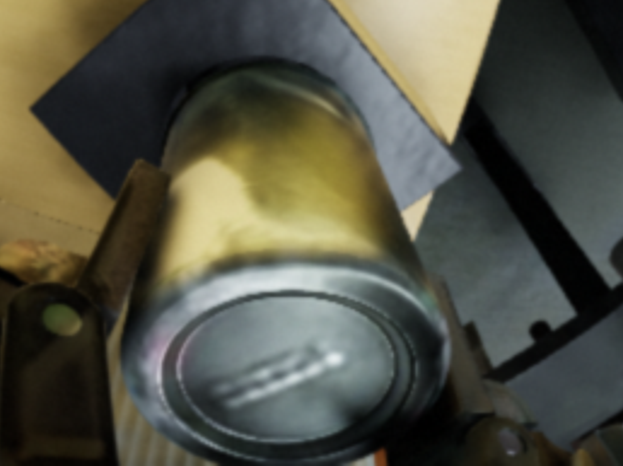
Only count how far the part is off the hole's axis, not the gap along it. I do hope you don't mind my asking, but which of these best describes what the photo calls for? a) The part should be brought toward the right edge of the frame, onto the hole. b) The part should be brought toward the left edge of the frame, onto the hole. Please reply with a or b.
b

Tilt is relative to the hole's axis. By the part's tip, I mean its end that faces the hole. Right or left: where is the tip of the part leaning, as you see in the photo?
left

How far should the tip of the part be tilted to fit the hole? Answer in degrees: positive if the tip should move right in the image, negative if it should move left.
+4°

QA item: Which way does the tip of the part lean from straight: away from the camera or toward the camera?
The tip leans 9° away from the camera.

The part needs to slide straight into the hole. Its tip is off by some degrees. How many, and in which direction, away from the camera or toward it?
9 degrees, away from the camera.
